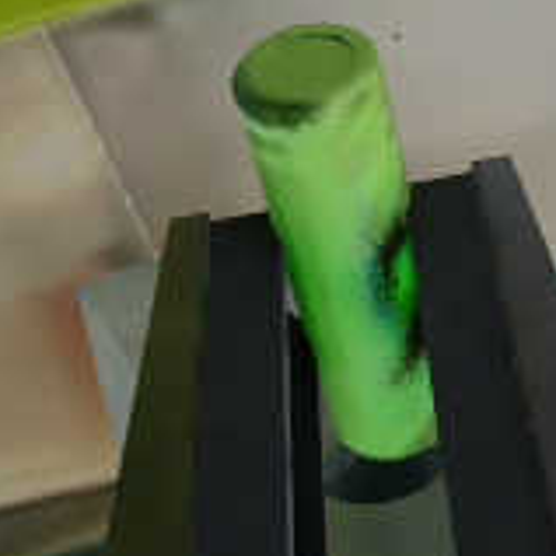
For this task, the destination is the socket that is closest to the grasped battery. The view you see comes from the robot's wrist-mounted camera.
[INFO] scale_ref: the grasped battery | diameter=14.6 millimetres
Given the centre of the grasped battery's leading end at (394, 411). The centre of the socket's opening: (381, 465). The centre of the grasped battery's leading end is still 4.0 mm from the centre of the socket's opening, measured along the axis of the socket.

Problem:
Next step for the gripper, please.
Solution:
Swing the grasped battery's tail end 2° to the right and 21° away from the viewer, pivoting on its leading end. Move the grasped battery 2.8 mm to the left and 4.2 mm toward the viewer. Then slide it straight in.
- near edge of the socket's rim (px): (388, 502)
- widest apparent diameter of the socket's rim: 133 px
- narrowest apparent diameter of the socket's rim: 72 px
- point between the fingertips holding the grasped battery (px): (358, 278)
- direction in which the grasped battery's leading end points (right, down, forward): [0.19, 0.79, 0.58]
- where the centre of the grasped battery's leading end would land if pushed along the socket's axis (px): (400, 441)
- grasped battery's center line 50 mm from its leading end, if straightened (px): (311, 2)
